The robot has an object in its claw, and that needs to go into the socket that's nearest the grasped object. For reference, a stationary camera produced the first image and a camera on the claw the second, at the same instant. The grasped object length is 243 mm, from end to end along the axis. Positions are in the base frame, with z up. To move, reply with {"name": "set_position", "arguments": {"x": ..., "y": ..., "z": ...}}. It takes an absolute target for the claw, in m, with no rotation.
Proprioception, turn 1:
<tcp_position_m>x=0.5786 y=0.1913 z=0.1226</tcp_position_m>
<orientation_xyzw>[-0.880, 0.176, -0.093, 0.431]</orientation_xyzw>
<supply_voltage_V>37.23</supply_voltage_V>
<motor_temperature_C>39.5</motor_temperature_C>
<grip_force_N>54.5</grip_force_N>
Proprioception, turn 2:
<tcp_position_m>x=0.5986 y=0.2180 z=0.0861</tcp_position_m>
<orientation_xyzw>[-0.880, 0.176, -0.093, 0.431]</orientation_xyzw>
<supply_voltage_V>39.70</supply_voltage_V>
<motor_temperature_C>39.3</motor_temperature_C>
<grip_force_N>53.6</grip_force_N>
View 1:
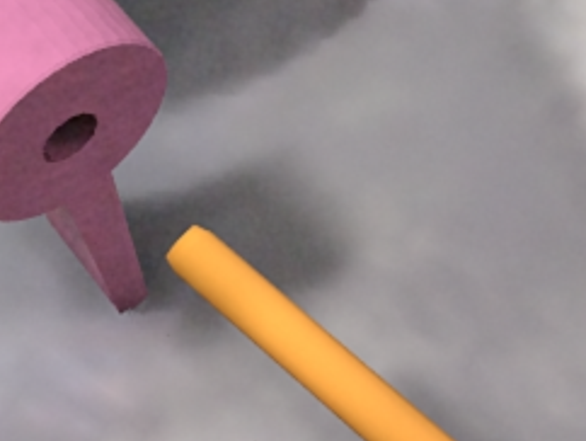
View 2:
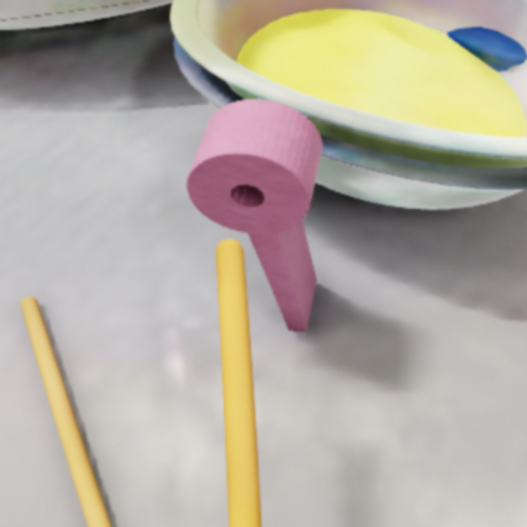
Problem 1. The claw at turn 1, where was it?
x=0.5786 y=0.1913 z=0.1226
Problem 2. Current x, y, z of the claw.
x=0.5986 y=0.2180 z=0.0861
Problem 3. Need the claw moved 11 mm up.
{"name": "set_position", "arguments": {"x": 0.5986, "y": 0.2180, "z": 0.0971}}
